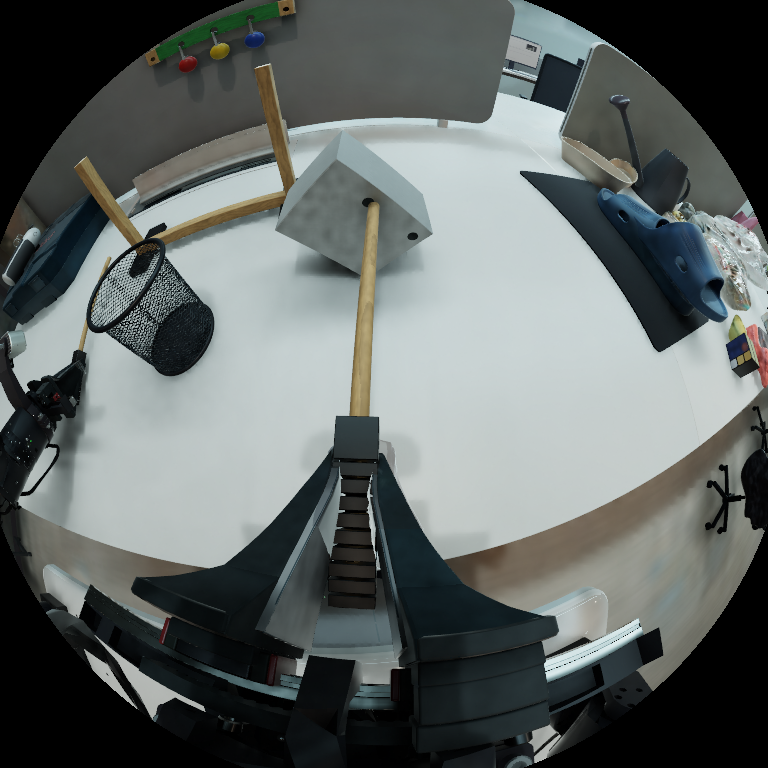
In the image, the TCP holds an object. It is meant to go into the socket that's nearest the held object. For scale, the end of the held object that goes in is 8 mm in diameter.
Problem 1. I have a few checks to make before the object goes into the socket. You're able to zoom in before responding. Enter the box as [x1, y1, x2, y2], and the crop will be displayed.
[330, 160, 430, 260]
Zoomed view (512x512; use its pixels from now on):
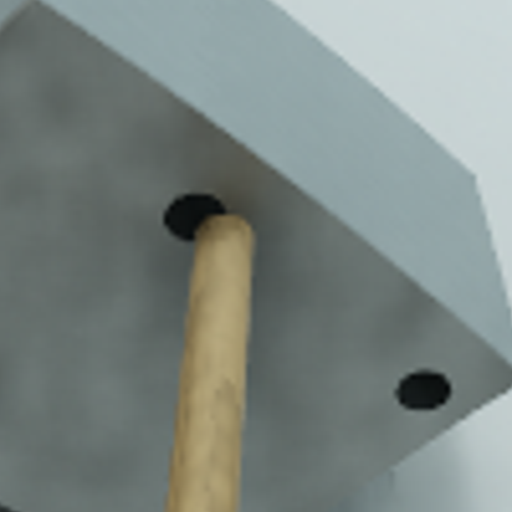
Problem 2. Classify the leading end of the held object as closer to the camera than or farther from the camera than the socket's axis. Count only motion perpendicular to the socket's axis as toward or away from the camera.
farther
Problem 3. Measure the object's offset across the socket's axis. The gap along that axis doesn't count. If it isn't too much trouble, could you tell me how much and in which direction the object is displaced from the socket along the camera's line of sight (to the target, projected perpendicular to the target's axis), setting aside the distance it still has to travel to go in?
2.6 mm away from the camera
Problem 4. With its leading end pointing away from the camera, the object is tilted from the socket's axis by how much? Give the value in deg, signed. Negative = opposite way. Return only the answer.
5
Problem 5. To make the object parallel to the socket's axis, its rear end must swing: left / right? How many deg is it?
4° right
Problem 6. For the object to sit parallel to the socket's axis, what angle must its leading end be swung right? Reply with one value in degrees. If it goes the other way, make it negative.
-4
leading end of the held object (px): (225, 234)
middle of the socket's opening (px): (195, 218)
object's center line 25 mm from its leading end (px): (217, 326)
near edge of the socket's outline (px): (194, 193)
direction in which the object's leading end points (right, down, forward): [0.02, -0.91, 0.41]
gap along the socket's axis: 0.6 mm
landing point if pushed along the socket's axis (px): (225, 231)
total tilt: 6°
